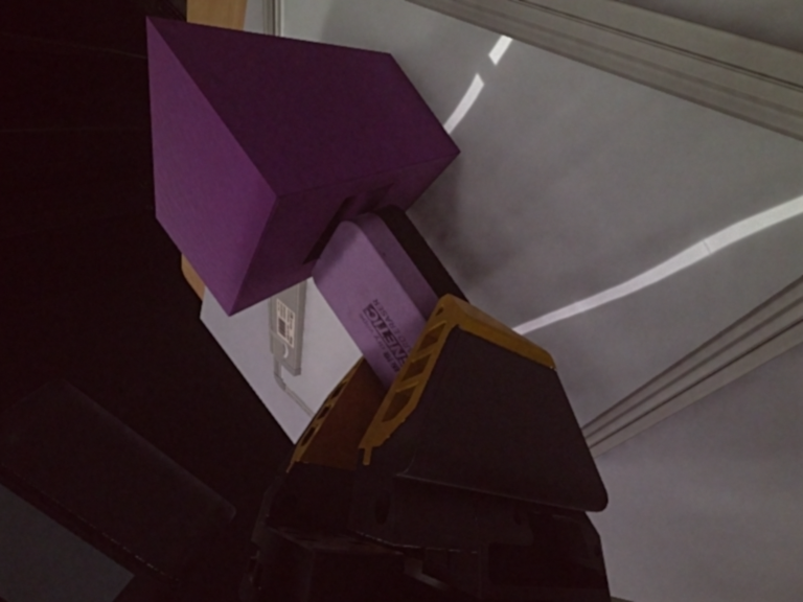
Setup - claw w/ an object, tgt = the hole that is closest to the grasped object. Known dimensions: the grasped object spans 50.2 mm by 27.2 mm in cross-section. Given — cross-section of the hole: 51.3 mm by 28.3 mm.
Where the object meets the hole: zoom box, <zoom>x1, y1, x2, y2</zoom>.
<zoom>230, 120, 470, 360</zoom>
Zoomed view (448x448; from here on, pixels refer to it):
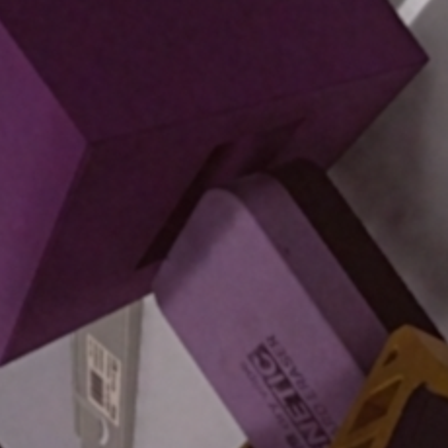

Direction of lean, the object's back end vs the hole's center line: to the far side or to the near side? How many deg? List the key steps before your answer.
If it were straight, the object would be seen about 75° from end-on
It's seen about 72° from end-on
Its back end leans 75 - 72 = 3° to the near side, so its leading end points to the far side
Answer: Near side, 3 degrees

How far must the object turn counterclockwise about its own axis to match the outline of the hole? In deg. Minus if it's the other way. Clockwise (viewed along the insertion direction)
-1

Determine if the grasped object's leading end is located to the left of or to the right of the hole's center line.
Left

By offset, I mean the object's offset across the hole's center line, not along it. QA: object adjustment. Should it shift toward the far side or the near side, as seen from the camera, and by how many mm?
Near side, 2.5 mm

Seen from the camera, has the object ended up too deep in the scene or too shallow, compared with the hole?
Too deep
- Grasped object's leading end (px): [217, 218]
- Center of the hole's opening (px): [213, 200]
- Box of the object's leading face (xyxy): [152, 154, 288, 270]
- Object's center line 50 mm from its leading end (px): [336, 387]
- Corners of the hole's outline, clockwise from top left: [216, 144], [306, 117], [212, 236], [132, 272]
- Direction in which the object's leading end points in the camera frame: [-0.58, -0.81, 0.06]
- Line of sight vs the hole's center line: 74 degrees
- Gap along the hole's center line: 3.3 mm
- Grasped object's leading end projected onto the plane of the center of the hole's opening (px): [209, 206]
